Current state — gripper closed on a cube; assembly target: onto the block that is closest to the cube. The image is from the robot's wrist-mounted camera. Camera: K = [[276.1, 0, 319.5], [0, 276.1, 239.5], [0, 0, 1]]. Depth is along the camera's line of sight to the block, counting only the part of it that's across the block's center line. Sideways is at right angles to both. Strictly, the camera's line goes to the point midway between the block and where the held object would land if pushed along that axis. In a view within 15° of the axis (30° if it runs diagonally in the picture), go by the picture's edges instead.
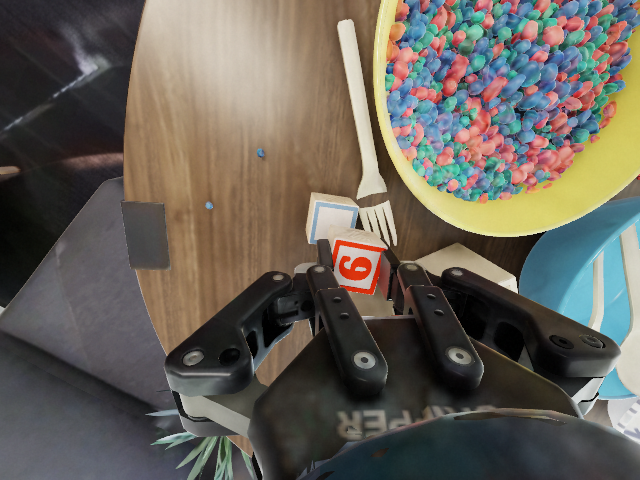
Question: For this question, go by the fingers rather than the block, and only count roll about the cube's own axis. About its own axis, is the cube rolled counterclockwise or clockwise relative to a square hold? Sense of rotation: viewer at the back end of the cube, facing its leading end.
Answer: Clockwise
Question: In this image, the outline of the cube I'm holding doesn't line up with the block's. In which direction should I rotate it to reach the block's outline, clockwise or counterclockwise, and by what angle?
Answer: Counterclockwise, 3°.
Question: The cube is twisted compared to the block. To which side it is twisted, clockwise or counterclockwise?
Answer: Clockwise
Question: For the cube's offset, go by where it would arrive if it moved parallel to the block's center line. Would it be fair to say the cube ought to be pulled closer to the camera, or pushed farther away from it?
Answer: pulled
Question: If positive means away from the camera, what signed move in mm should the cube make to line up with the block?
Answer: -16 mm
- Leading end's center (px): [347, 249]
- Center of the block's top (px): [333, 225]
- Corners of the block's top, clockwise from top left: [316, 201], [359, 207], [350, 248], [309, 243]
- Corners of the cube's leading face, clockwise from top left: [329, 223], [375, 232], [363, 274], [319, 267]
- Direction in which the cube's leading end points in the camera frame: [-0.06, -0.30, 0.95]
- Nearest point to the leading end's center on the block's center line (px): [335, 229]
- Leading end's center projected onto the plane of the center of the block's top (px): [344, 245]
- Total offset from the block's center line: 16 mm
